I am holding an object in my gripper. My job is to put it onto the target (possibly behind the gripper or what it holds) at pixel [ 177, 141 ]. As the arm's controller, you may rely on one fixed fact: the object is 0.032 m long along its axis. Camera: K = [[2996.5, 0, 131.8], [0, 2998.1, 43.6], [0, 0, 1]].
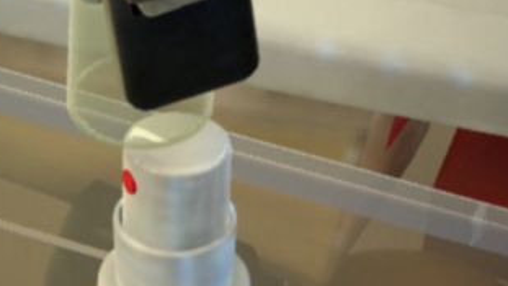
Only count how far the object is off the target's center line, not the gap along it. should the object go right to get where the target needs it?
yes

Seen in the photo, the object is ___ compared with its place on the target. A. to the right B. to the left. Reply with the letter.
B

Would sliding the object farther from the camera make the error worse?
No

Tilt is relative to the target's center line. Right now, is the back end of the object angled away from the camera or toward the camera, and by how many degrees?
Toward the camera, 3.7 degrees

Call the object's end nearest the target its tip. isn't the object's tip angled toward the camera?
no
